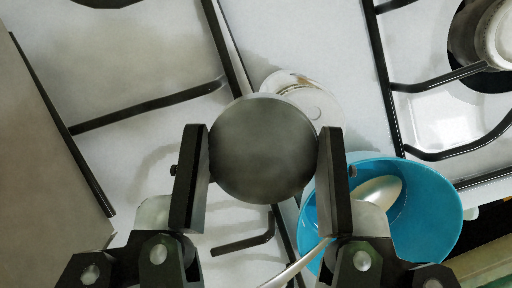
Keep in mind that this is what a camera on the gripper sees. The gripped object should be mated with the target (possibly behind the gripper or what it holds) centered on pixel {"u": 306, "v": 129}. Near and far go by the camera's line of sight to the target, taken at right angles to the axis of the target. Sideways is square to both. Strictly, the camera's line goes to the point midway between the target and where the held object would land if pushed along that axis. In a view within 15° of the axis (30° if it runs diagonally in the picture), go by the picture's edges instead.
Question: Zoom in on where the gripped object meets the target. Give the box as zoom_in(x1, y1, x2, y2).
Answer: zoom_in(140, 0, 420, 280)
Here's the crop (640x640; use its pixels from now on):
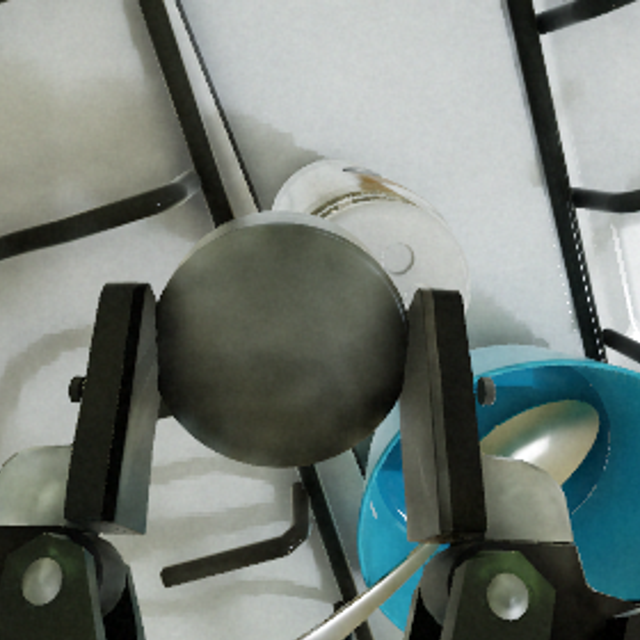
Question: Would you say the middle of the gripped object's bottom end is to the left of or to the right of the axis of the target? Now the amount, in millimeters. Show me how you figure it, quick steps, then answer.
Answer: Leading end at [279, 328], target at [379, 296]
Gap along the axis ≈ 12.7 mm
Pushed straight on, it lands at [277, 308]
Its miss has a component of 100.1 px to the left
Scale that way ≈ 4.81 px/mm
Offset = 100.1 / 4.81 = 20.8 mm
Answer: Left, 20.8 mm
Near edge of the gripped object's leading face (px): [236, 217]
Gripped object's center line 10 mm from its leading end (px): [279, 347]
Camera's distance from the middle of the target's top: 13.1 cm
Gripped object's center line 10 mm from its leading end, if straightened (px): [280, 347]
